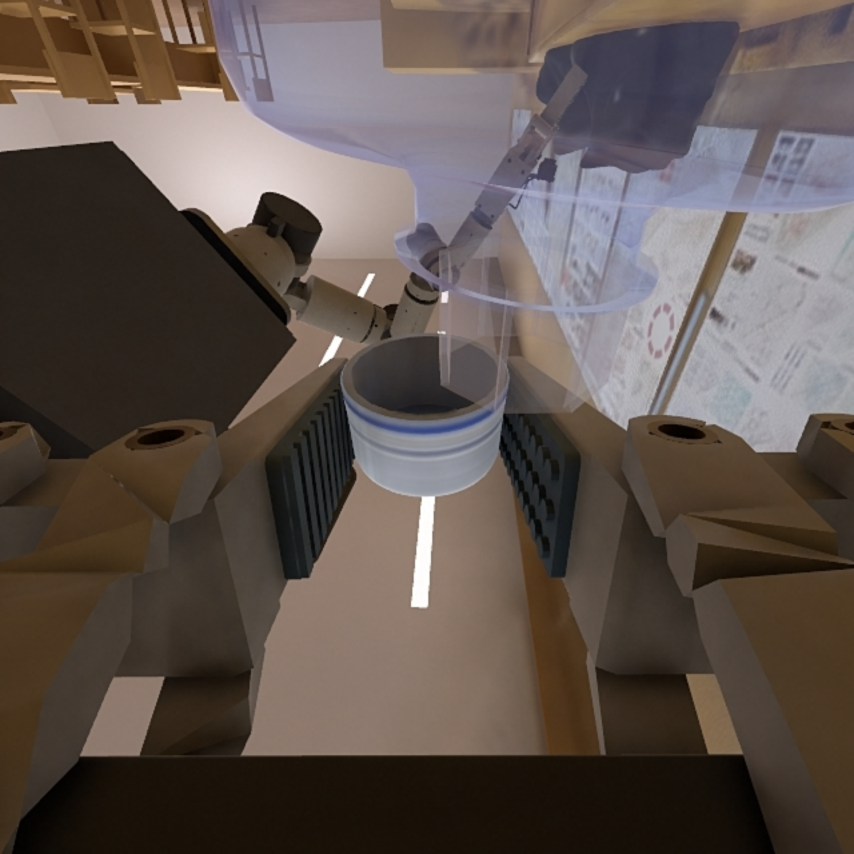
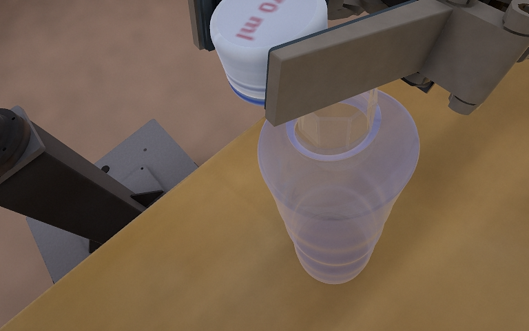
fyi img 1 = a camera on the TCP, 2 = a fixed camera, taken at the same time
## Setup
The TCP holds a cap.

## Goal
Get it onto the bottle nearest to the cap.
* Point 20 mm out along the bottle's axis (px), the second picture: [337, 39]
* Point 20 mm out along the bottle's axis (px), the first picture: [506, 454]
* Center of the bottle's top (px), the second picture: [336, 88]
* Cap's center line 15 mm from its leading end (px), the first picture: [426, 427]
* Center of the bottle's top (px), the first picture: [518, 367]

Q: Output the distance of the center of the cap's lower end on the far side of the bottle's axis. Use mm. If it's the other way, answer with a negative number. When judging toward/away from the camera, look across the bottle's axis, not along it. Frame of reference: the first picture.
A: +9.6

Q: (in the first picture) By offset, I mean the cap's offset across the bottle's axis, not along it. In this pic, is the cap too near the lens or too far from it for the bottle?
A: Too far
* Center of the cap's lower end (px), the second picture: [277, 66]
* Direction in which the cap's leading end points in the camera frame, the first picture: [-0.02, -0.78, -0.63]
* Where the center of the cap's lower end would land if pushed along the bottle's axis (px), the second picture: [280, 81]
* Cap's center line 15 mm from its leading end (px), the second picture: [269, 28]
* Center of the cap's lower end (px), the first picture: [424, 369]
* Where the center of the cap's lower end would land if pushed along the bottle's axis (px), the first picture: [423, 338]

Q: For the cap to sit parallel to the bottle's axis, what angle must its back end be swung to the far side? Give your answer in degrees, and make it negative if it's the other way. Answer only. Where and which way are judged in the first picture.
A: -0.9

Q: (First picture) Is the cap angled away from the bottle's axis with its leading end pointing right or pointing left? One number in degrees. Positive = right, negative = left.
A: +0.1

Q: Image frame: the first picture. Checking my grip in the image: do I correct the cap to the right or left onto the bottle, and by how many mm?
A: Right, 17.2 mm
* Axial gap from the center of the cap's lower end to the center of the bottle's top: 6.9 mm
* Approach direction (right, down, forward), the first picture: [-0.02, -0.78, -0.62]
